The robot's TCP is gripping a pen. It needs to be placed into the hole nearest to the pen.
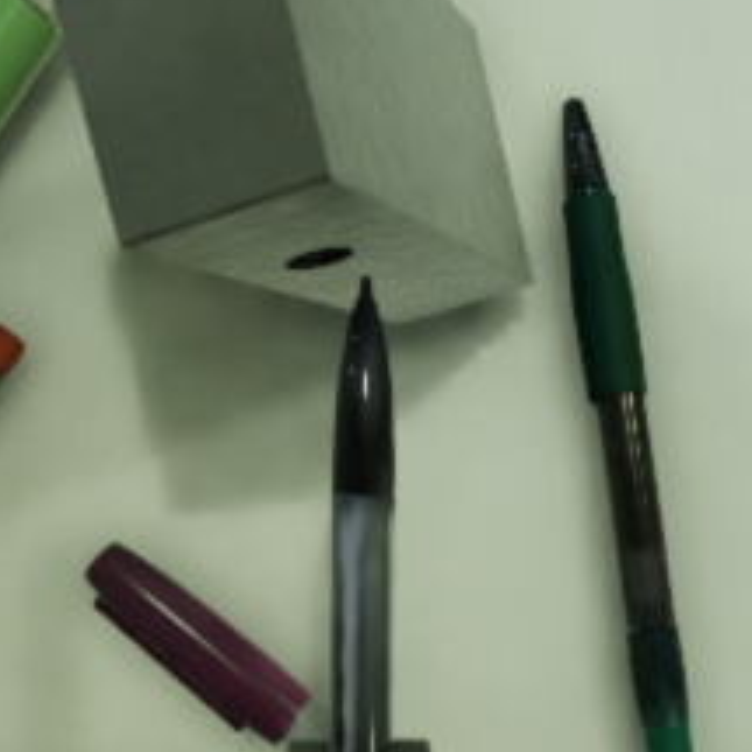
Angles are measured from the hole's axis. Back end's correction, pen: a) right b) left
a
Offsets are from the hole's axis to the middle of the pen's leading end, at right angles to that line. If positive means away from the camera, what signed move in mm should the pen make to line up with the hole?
+9 mm
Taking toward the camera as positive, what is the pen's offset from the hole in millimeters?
9 mm
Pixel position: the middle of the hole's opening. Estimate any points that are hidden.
(319, 258)
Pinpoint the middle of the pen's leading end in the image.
(366, 277)
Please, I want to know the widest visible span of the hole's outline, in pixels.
71 px
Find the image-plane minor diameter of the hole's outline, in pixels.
17 px
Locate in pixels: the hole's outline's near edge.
(317, 250)
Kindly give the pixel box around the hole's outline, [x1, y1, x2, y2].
[284, 247, 354, 269]
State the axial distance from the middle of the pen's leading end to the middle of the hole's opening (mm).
6 mm
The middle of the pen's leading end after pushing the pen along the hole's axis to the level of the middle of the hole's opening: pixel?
(355, 234)
